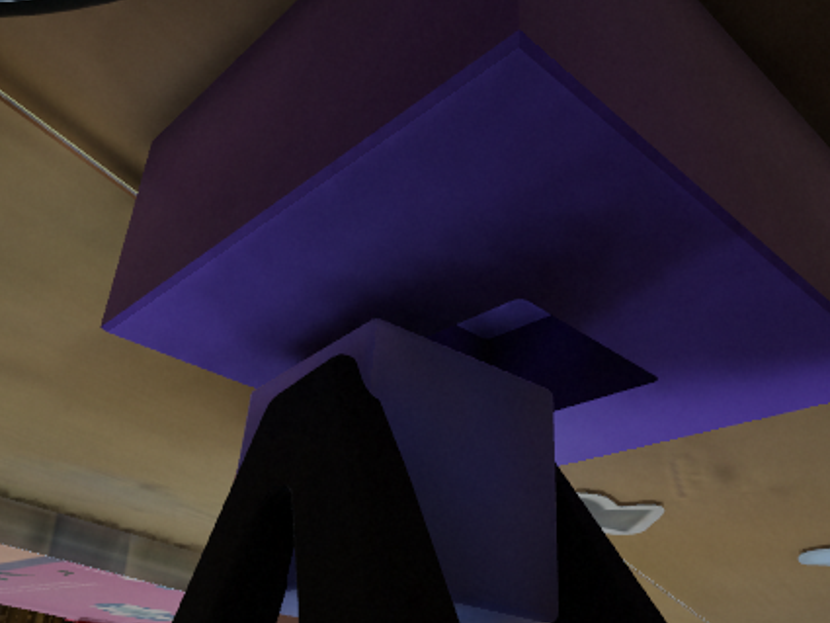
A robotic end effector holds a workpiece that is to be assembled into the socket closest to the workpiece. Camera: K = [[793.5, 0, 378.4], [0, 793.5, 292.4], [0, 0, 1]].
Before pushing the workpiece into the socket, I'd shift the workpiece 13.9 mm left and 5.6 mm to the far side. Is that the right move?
Not yet. That move goes the wrong way. Turn the workpiece 6.4 deg clockwise, as seen from its back end. Move the workpiece 13.9 mm right and 5.6 mm to the far side. Then push it straight in.
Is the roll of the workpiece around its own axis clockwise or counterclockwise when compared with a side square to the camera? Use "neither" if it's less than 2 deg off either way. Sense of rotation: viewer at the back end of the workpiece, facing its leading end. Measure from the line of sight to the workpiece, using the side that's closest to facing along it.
Clockwise
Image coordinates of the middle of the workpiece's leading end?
(396, 388)
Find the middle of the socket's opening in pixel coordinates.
(500, 375)
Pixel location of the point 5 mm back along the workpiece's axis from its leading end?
(393, 424)
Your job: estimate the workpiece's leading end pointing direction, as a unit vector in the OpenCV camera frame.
[0.09, -0.86, 0.50]
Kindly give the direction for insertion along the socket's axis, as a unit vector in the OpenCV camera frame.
[0.07, -0.86, 0.50]
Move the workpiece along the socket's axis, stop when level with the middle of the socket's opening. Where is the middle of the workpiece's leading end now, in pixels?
(398, 354)
